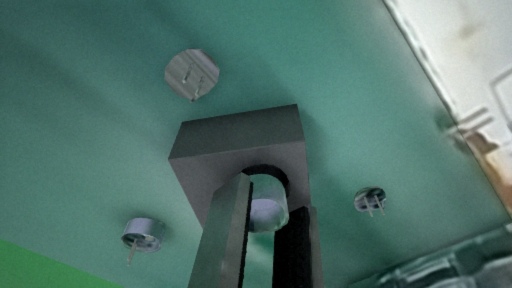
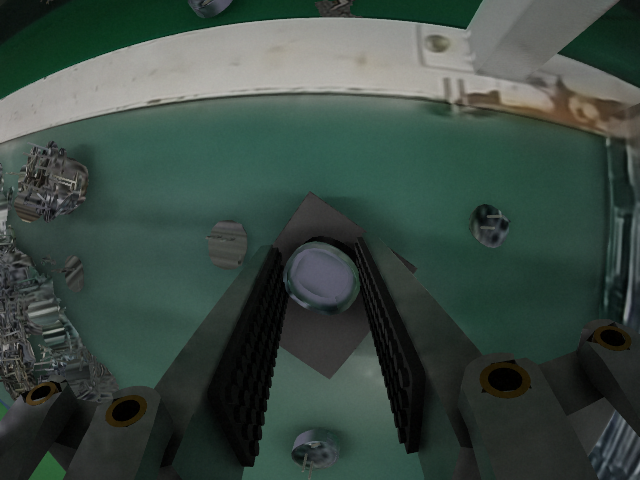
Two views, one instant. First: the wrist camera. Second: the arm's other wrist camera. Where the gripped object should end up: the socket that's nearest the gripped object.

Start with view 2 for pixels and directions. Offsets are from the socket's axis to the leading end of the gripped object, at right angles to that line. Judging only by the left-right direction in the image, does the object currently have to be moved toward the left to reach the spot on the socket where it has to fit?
No

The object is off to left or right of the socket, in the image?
Left

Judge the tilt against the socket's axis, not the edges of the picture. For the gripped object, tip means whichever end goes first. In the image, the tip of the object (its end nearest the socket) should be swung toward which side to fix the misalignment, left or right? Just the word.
right

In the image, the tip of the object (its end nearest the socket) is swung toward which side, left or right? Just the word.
left

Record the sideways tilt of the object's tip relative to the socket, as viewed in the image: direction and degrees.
Left, 4.1°
